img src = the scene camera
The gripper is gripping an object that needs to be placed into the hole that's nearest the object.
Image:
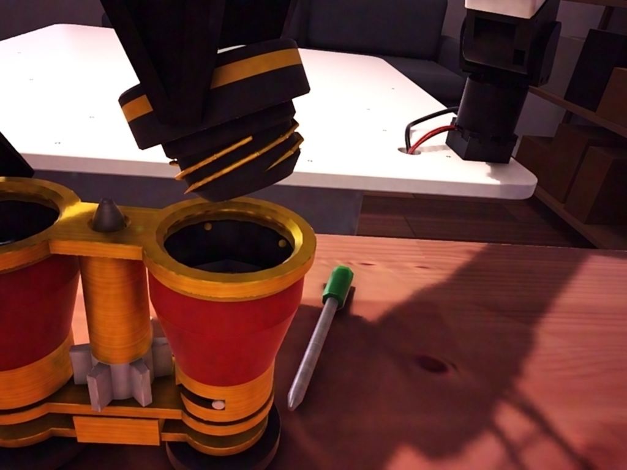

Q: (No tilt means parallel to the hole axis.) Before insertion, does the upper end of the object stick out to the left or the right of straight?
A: left

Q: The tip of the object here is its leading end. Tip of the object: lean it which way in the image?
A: Left

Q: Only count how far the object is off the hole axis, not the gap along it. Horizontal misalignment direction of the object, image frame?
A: right

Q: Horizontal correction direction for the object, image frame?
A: left

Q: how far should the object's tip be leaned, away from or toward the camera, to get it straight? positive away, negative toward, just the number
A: +16°

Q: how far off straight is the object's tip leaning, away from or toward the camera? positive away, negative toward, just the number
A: -16°

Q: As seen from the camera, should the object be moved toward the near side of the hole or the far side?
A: near
